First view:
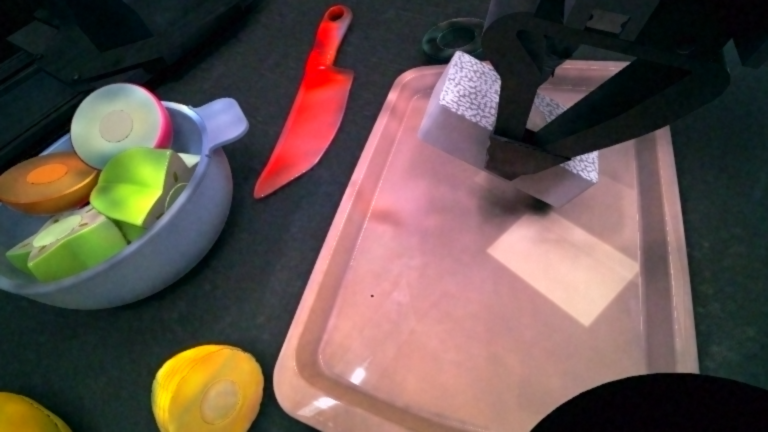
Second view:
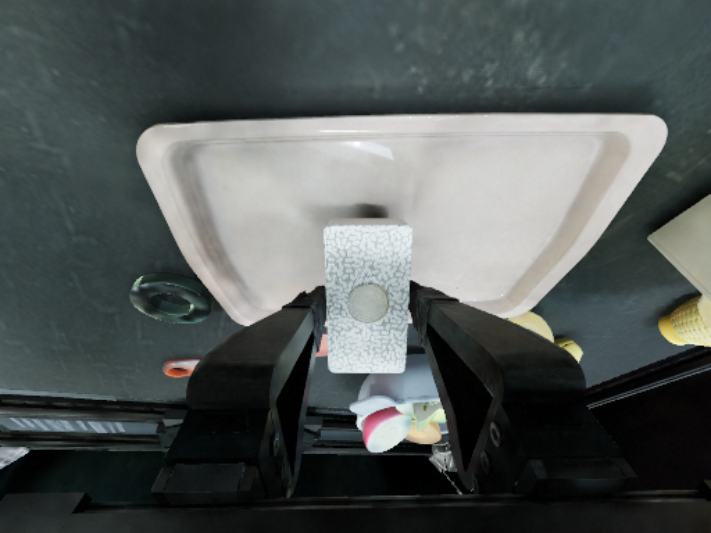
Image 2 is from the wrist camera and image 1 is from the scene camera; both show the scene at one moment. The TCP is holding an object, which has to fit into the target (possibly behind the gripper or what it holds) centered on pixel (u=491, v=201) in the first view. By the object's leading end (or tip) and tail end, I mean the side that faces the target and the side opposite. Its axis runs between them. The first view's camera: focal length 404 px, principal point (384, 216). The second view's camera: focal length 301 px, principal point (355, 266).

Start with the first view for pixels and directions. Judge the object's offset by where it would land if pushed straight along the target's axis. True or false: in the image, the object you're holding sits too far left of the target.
False
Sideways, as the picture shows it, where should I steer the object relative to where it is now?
Further left
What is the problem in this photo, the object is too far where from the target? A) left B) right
B
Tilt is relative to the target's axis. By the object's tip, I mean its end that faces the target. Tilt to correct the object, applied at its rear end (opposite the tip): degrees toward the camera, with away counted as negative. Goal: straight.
-2.8°
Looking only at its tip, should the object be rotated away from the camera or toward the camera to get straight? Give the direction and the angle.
Toward the camera, 2.8°
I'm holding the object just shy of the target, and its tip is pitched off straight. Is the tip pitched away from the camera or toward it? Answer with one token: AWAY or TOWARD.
AWAY
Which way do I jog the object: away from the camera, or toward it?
toward
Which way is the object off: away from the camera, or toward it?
away
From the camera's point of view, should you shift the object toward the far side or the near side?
The near side
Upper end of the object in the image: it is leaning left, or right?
right
